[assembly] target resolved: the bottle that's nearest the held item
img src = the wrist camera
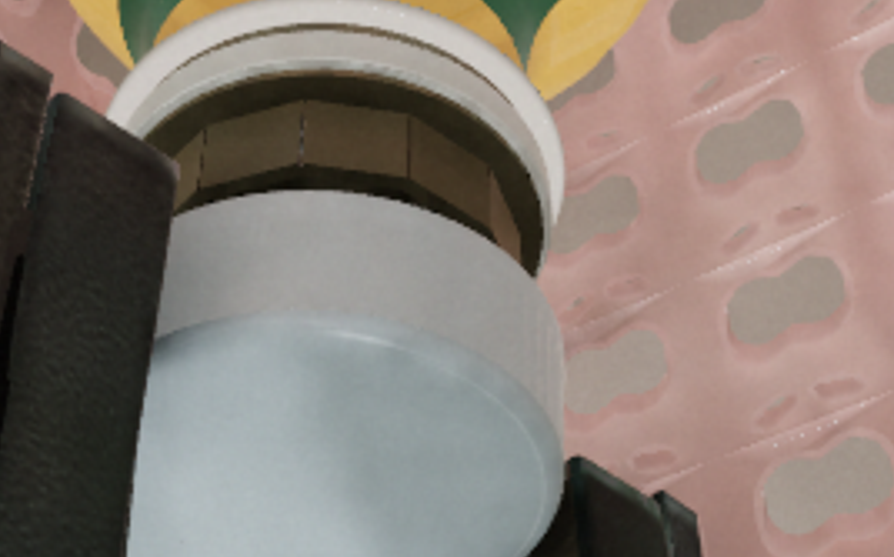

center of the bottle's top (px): [324, 308]
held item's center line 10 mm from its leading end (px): [313, 463]
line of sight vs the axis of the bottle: 47 degrees
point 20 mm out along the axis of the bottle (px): [313, 500]
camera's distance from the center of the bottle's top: 15.2 cm
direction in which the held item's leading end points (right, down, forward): [0.01, -0.71, 0.70]
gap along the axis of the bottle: 8.8 mm
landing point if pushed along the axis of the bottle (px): [324, 283]
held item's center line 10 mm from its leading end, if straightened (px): [313, 463]

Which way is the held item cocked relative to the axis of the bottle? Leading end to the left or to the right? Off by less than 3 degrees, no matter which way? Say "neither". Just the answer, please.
neither

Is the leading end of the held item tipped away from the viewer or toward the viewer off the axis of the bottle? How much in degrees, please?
0 degrees

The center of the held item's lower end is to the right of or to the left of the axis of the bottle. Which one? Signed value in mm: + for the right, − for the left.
-0.2

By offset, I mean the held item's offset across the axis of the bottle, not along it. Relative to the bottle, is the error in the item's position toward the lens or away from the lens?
Toward the lens

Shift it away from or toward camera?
Away
